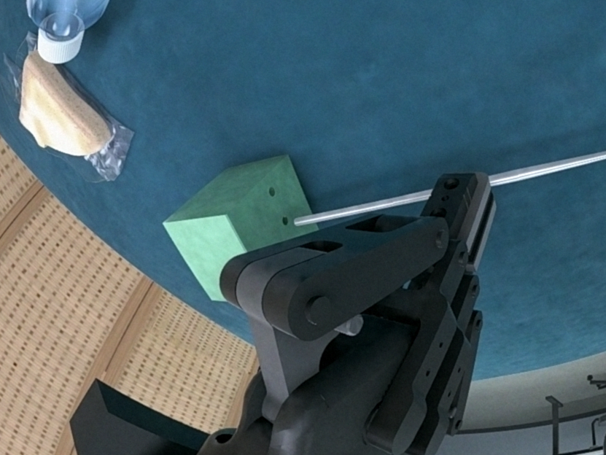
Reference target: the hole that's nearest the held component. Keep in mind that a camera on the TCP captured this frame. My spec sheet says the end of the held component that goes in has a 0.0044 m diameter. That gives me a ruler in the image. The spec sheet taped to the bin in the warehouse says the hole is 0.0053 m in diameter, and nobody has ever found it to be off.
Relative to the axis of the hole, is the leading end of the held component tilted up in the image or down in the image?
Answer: down

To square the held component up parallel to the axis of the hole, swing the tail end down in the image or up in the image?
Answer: down

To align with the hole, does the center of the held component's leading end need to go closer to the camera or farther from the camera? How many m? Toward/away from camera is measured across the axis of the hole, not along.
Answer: closer, 0.0003 m

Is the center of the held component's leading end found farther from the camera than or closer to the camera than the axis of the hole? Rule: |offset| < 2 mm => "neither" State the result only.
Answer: neither

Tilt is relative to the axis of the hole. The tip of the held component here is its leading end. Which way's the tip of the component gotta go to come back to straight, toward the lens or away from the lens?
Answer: Toward

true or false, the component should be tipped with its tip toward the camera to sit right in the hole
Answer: true
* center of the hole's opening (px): (285, 220)
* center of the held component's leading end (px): (295, 222)
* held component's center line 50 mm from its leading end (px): (376, 205)
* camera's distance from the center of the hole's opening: 19.1 cm
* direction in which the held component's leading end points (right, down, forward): [-0.88, 0.20, 0.42]
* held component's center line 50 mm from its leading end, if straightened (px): (381, 212)
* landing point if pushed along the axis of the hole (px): (285, 223)
